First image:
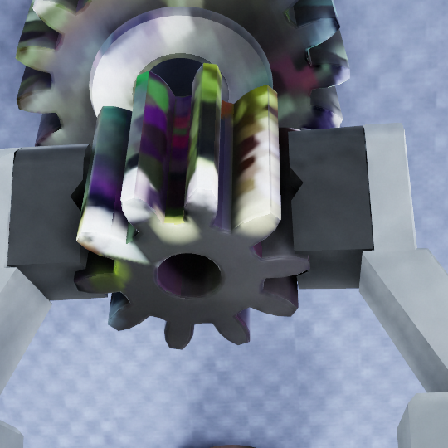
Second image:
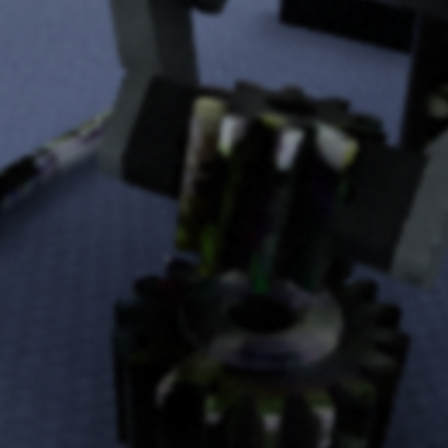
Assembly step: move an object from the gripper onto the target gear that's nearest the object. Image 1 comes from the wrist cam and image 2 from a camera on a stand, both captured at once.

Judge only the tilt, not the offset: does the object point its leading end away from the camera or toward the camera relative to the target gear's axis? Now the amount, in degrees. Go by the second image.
5.7° toward

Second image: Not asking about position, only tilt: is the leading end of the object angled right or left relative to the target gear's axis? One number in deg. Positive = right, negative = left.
-5.9

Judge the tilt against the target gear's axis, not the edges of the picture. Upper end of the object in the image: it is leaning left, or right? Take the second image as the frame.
right

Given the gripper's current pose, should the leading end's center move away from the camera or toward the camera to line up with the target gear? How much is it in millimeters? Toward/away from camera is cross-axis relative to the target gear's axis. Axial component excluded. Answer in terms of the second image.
4 mm toward

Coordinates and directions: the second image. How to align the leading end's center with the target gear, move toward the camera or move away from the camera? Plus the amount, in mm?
4 mm toward
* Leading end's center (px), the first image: (196, 146)
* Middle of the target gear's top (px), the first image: (180, 96)
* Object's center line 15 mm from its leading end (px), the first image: (192, 220)
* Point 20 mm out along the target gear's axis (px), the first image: (178, 172)
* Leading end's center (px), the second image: (264, 251)
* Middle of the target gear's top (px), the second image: (262, 308)
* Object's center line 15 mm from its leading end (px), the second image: (281, 167)
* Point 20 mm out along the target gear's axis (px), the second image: (271, 202)
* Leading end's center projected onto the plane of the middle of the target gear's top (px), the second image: (260, 295)
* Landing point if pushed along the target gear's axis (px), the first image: (196, 114)

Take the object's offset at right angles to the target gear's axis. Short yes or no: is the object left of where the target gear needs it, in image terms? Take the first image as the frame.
No
